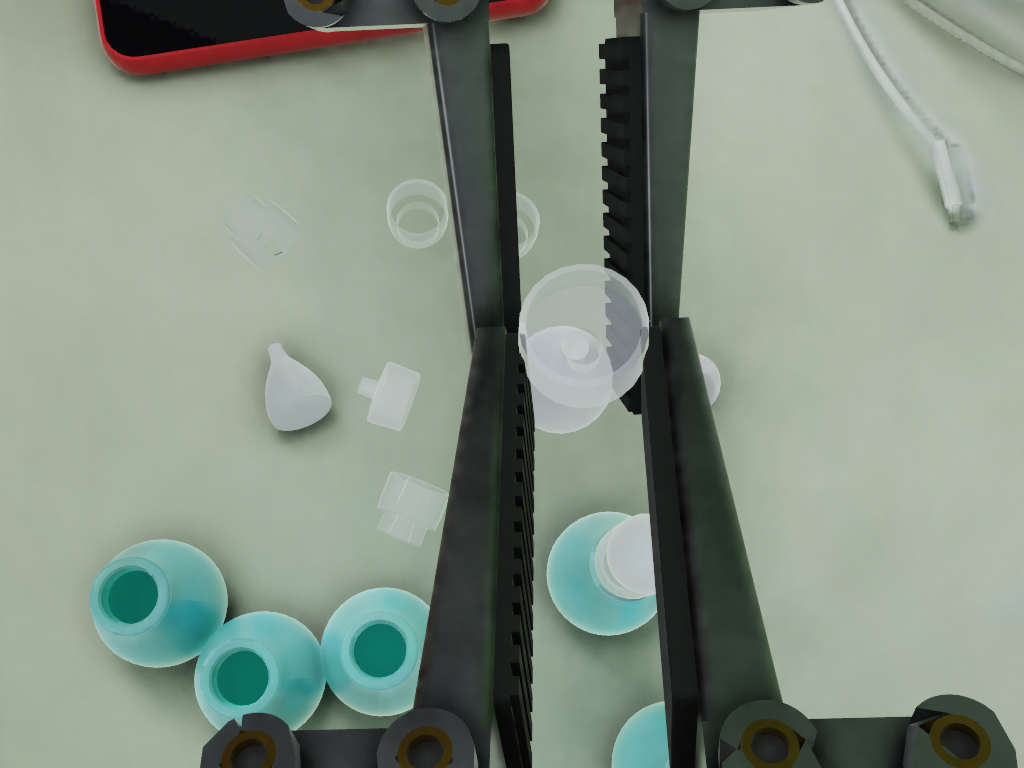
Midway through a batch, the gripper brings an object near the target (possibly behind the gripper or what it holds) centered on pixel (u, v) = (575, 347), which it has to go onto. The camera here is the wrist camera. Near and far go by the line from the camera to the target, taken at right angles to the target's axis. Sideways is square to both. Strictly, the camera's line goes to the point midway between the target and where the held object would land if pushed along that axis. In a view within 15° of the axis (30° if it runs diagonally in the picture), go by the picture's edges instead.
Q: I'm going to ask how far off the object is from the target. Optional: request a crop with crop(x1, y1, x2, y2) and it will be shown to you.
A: crop(530, 310, 650, 430)
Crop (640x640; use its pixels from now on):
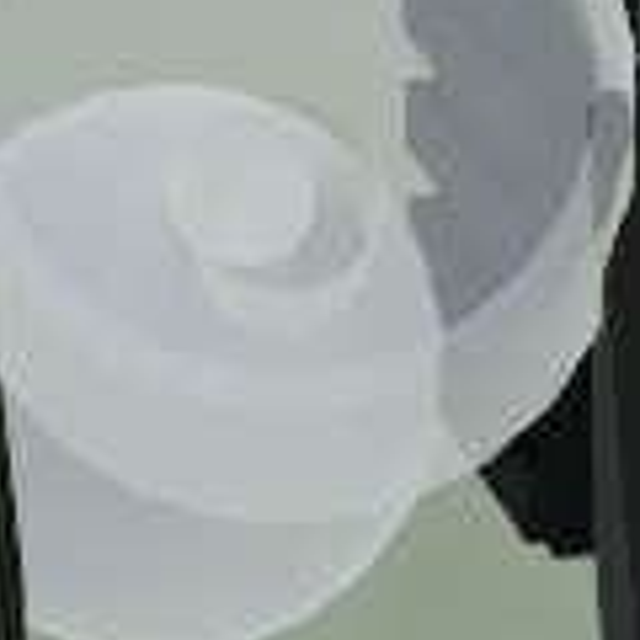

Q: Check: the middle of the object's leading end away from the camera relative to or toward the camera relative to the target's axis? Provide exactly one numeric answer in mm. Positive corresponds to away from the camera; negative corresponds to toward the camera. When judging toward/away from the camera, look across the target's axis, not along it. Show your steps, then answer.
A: Bottom at (283, 252), target at (243, 197)
Gap along the axis ≈ 8.2 mm
Pushed straight on, it lands at (249, 320)
Its miss has a component of 108.8 px toward the camera
Scale that way ≈ 30.32 px/mm
Offset = 108.8 / 30.32 = 3.6 mm
Final answer: -3.6

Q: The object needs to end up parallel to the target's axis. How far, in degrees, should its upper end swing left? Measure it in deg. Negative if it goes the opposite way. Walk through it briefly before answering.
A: Bottom at (283, 252)
10 mm back along its center line: (285, 152)
If it were straight, that would be at (328, 160)
The difference has a component of 42.9 px left
At about 35.0 px/mm, that's 42.9 / 35.0 = 1.2 mm
Its upper end leans asin(1.2 / 10) = 7° that way, so its bottom points right
Final answer: -7

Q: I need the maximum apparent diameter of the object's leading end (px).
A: 179 px

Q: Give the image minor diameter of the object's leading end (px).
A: 170 px

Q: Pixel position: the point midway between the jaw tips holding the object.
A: (296, 385)

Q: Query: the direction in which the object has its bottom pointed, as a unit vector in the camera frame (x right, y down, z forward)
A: [0.05, 0.26, 0.96]
